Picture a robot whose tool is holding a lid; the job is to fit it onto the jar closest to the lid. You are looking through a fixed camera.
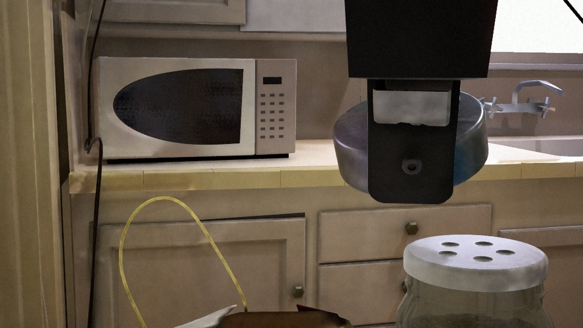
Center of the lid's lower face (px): (412, 159)
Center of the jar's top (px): (474, 250)
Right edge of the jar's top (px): (548, 253)
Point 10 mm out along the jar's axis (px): (474, 215)
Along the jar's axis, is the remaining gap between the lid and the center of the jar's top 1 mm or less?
No
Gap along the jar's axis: 24 mm
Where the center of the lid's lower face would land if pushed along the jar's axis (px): (411, 234)
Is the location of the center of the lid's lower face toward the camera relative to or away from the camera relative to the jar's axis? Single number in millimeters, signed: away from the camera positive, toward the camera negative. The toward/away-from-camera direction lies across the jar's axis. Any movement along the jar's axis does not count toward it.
15
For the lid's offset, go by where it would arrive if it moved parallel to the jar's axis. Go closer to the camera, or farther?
Closer.
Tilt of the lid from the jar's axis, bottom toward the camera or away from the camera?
Away
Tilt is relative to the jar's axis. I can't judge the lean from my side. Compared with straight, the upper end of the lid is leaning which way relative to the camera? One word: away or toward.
toward
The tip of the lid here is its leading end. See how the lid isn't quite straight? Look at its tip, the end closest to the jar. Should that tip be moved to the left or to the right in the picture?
Left
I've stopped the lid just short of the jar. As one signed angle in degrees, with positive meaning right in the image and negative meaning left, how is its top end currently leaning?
-7°
